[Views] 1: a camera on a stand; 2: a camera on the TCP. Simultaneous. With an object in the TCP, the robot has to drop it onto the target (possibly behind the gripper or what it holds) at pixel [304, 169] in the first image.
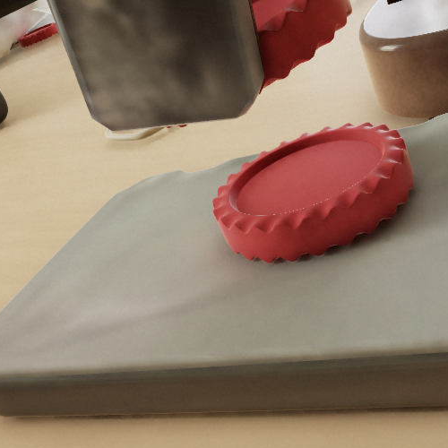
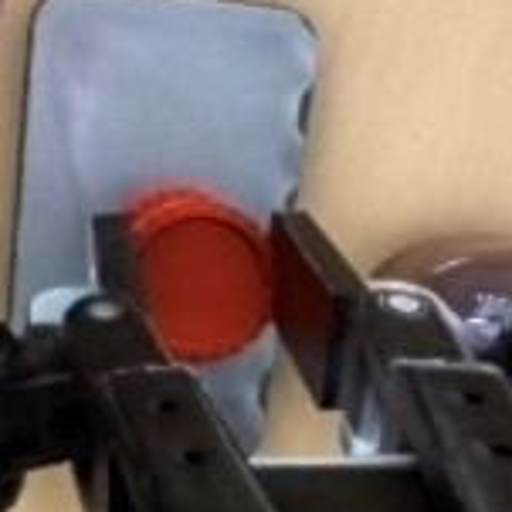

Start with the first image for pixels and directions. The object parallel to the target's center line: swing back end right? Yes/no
yes
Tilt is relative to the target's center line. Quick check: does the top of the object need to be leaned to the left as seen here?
No.
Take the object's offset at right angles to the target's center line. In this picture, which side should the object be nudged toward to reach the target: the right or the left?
It should be nudged toward the right.
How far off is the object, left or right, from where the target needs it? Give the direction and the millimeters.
2 mm left
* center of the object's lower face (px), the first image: (252, 63)
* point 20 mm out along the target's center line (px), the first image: (258, 46)
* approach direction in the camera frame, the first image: [0.34, 0.78, 0.52]
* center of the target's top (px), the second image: (178, 260)
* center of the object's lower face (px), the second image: (193, 278)
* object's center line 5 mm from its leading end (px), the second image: (197, 282)
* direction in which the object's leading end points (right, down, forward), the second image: [0.02, -0.09, 1.00]
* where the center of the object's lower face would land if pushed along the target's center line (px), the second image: (174, 254)
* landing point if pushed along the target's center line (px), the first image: (295, 174)
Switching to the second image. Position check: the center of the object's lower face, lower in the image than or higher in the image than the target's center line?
higher
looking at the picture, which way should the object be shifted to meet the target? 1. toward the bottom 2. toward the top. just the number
1
